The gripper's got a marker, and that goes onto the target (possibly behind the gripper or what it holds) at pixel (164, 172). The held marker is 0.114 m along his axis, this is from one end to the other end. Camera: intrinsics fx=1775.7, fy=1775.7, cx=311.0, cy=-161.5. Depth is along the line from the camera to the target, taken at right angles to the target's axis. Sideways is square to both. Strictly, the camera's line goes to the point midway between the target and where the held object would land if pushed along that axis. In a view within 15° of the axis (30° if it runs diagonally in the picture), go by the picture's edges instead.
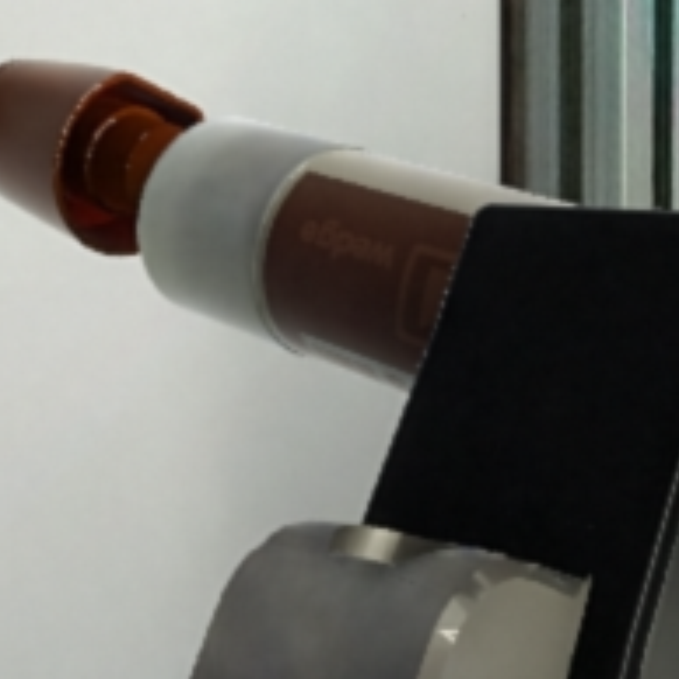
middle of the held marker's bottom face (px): x=216, y=213
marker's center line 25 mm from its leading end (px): x=406, y=274
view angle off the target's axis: 37.3 deg
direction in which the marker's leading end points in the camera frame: [-0.65, -0.04, 0.76]
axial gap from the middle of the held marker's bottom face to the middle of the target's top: 11.5 mm
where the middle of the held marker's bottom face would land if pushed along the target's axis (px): x=144, y=189
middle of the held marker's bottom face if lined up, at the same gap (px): x=237, y=195
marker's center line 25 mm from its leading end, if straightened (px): x=403, y=275
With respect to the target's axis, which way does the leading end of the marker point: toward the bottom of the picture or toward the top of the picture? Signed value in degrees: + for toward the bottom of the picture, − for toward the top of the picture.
0.3
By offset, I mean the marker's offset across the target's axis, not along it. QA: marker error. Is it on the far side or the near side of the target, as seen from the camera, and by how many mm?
Near side, 1.7 mm
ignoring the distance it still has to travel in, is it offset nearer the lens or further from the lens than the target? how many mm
nearer the lens, 1.7 mm
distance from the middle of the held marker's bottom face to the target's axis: 2.7 mm
